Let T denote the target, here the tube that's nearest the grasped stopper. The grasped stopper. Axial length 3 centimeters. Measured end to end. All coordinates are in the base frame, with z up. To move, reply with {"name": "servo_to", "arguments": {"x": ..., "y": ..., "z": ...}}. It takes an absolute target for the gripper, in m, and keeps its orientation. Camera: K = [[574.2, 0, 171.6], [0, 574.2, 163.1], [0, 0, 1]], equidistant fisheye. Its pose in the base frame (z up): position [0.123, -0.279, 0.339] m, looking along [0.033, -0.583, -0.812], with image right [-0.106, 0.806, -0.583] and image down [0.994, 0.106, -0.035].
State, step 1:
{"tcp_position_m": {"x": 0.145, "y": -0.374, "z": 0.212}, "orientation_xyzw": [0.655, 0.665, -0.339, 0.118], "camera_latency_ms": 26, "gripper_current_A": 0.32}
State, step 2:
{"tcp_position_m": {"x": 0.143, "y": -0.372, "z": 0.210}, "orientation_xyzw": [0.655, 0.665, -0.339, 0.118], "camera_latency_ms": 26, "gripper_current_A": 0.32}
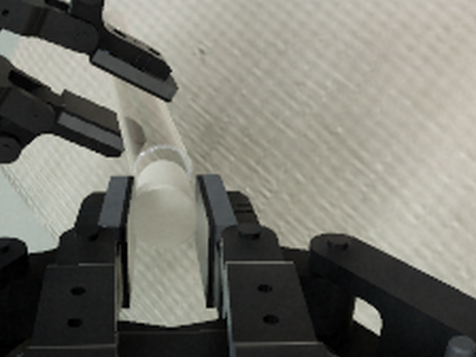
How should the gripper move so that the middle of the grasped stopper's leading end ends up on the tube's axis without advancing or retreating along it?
{"name": "servo_to", "arguments": {"x": 0.142, "y": -0.371, "z": 0.210}}
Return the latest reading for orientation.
[0.655, 0.665, -0.339, 0.118]
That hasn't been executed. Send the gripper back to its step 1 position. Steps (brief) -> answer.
Now at {"x": 0.143, "y": -0.372, "z": 0.210}
Move by {"x": 0.002, "y": -0.002, "z": 0.002}
x: 0.143 + 0.002 = 0.145
y: -0.372 - 0.002 = -0.374
z: 0.210 + 0.002 = 0.212
Final answer: {"name": "servo_to", "arguments": {"x": 0.145, "y": -0.374, "z": 0.212}}
